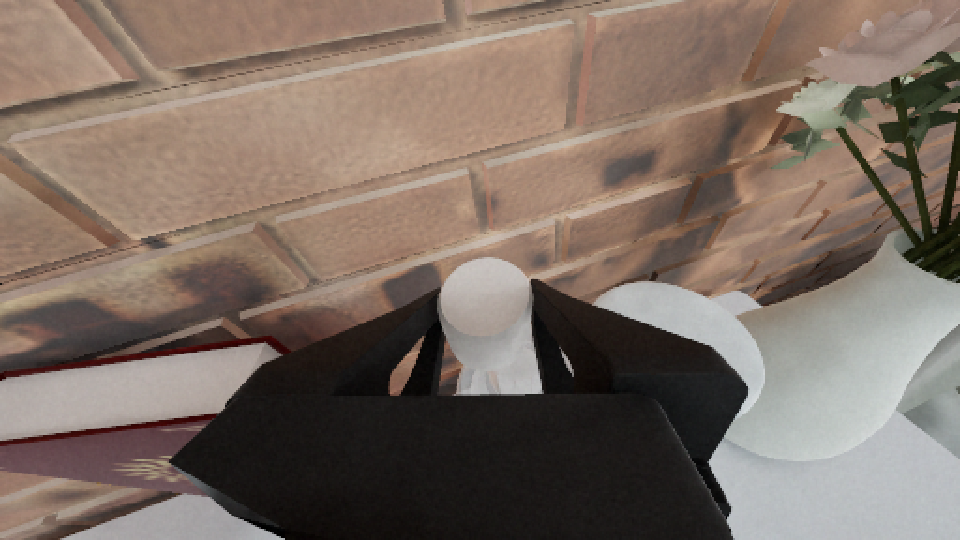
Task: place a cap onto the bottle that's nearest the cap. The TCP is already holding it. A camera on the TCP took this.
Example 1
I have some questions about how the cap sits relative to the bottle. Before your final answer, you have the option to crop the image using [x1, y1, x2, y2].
[390, 220, 600, 430]
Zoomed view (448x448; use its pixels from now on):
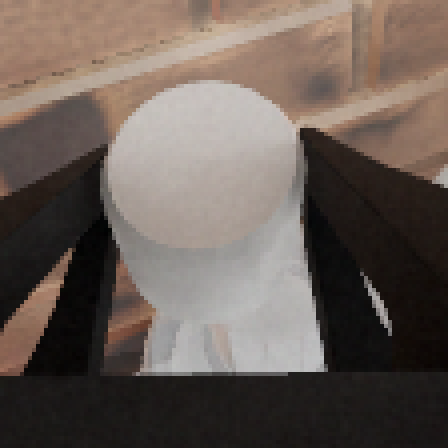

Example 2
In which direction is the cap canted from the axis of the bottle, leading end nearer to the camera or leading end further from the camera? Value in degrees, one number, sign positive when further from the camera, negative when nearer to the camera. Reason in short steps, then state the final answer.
If it were straight, the cap would be seen about 32° from end-on
It's seen about 25° from end-on
Its tail end leans 32 - 25 = 7° nearer to the camera, so its leading end points further from the camera
=> +7

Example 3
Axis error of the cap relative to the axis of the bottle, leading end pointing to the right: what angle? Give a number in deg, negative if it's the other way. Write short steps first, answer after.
Leading end at (210, 233)
20 mm back along its center line: (204, 185)
If it were straight, that would be at (199, 175)
The difference has a component of 4.1 px to the right
At about 5.43 px/mm, that's 4.1 / 5.43 = 0.8 mm
Its tail end leans asin(0.8 / 20) = 2° that way, so its leading end points to the left
=> -2

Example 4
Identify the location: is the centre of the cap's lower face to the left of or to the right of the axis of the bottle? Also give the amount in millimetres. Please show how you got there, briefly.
Leading end at (210, 233), bottle at (267, 275)
Gap along the axis ≈ 19.9 mm
Pushed straight on, it lands at (219, 278)
Its miss has a component of 48.0 px to the left
Scale that way ≈ 4.31 px/mm
Offset = 48.0 / 4.31 = 11.1 mm
=> 11.1 mm left

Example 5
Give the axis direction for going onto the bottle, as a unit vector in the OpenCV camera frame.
[0.12, 0.68, 0.72]

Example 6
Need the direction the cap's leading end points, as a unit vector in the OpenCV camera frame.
[0.08, 0.60, 0.79]

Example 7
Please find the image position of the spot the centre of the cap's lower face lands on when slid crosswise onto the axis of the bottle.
(263, 229)
